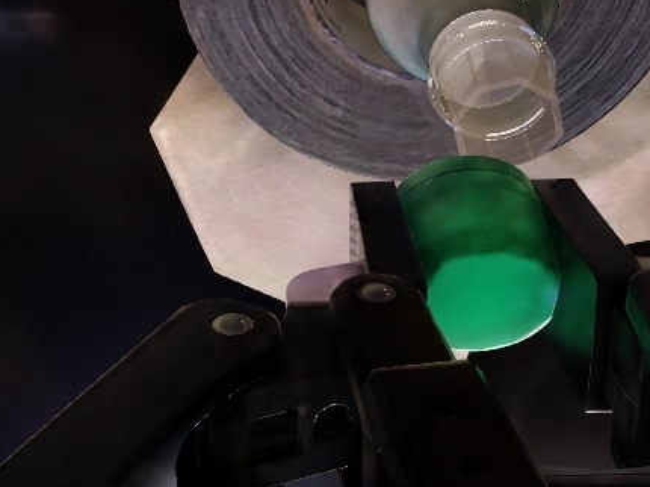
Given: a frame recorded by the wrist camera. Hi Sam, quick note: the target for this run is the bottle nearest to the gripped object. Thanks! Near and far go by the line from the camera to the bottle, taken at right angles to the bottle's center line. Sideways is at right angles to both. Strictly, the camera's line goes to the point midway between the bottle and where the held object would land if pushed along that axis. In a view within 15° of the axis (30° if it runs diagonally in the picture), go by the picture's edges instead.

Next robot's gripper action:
Swing the gripped object's rear end 11° toward the viewer, pivoting on its leading end. Shift the gripped object 11.8 mm to the right. Then guide it straight on.
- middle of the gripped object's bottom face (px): (460,209)
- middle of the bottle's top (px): (507,127)
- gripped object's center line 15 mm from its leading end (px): (475,276)
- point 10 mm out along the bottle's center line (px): (517,154)
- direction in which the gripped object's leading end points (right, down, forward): [0.02, -0.65, 0.76]
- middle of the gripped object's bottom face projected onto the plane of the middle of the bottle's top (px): (445,144)
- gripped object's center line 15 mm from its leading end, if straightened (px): (473,262)
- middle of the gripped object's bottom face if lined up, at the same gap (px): (530,191)
